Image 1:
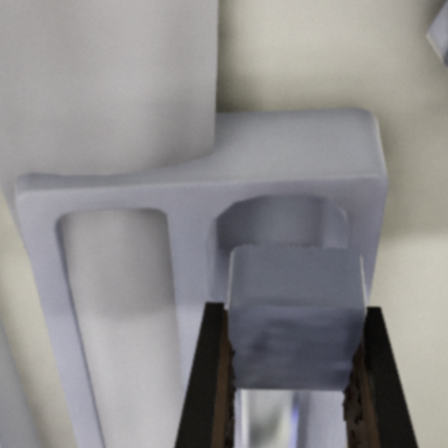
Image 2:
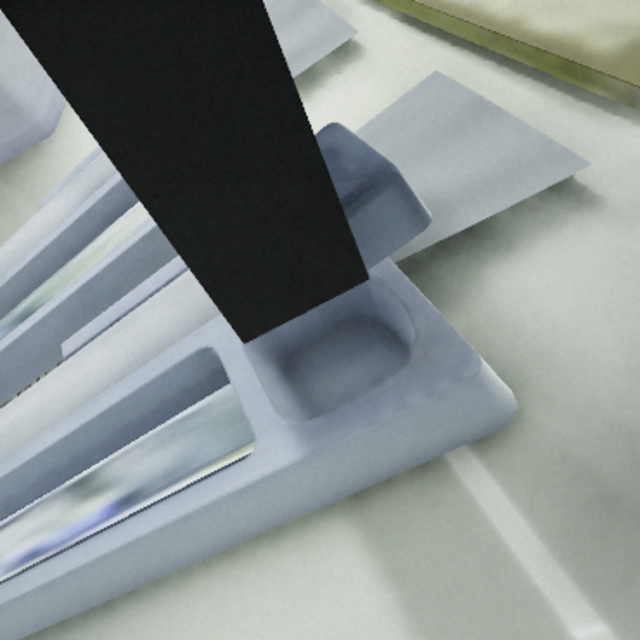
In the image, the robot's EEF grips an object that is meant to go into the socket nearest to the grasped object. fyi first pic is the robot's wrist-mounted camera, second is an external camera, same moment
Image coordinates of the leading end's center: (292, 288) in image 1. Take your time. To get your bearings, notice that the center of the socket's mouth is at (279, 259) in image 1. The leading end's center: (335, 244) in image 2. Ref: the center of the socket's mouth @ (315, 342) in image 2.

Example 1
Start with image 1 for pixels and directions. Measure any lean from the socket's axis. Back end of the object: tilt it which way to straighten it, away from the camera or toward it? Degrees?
Toward the camera, 5°

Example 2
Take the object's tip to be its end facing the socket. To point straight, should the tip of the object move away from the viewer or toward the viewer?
away

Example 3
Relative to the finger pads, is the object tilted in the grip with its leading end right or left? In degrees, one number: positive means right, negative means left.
0

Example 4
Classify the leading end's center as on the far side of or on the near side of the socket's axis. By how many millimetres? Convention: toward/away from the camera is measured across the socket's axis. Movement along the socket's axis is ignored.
16.7 mm to the near side

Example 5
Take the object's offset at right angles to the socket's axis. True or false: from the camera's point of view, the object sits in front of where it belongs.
True

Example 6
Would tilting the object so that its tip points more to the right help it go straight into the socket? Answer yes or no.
no
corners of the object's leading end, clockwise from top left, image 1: (231, 239), (362, 243), (345, 331), (232, 328)
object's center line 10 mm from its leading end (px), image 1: (293, 324)
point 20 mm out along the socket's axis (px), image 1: (289, 314)
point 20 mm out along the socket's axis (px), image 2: (284, 306)
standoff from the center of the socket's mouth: 27.6 mm
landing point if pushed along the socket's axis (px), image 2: (373, 304)
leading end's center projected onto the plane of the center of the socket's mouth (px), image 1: (277, 211)

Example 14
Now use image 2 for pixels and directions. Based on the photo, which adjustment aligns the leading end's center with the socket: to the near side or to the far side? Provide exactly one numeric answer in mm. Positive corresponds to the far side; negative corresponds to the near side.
-0.7

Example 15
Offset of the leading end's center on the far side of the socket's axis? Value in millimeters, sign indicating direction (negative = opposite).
0.7
